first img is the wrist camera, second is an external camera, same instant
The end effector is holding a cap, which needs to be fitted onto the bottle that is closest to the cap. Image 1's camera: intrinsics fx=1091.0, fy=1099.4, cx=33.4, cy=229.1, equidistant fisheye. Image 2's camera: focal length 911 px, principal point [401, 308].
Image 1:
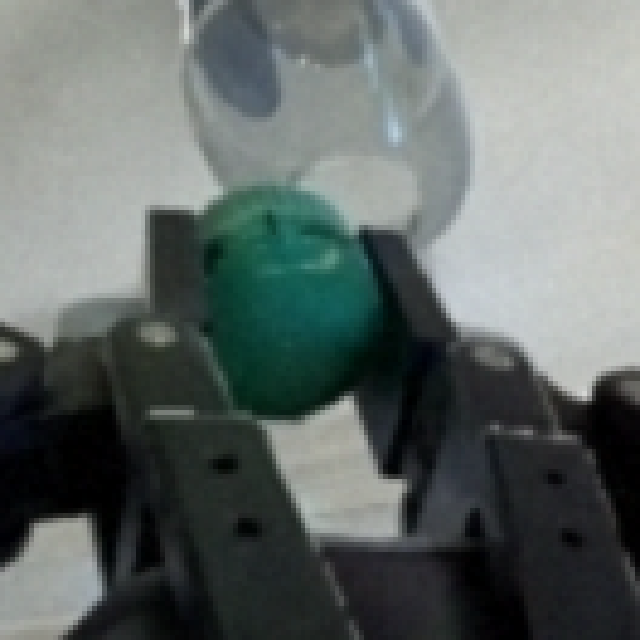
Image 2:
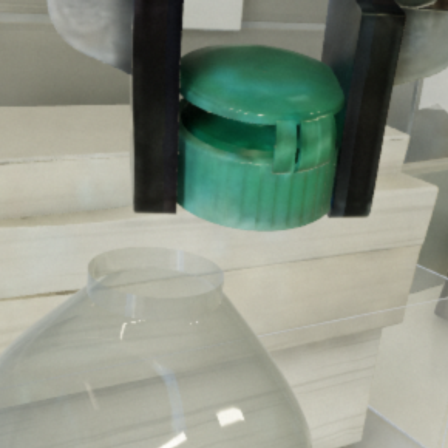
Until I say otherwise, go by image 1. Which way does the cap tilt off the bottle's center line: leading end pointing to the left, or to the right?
Left
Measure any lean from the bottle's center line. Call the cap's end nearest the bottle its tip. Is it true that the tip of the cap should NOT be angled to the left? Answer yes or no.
yes
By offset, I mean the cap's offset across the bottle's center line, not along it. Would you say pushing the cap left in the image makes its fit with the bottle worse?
Yes
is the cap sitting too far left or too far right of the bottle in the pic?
too far left
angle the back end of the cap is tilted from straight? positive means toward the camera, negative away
+11°
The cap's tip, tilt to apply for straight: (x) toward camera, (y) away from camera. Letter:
x
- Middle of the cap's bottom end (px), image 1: [266, 273]
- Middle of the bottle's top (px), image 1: [350, 201]
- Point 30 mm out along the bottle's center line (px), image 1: [373, 310]
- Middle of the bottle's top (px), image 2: [155, 292]
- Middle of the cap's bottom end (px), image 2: [251, 186]
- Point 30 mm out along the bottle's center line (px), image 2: [166, 126]
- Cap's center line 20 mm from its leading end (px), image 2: [261, 80]
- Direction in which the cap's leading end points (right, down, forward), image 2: [-0.17, 0.79, 0.58]
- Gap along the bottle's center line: 20.2 mm
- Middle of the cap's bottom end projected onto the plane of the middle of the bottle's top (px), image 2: [240, 290]
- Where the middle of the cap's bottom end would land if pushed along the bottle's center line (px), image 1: [259, 203]
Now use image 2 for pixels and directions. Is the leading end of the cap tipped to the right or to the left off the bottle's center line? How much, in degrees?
Right, 1 degree
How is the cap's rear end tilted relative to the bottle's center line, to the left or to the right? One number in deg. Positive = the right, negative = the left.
-1
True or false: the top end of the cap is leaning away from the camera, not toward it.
False
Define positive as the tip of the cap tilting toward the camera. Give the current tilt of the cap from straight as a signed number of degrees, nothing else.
-13
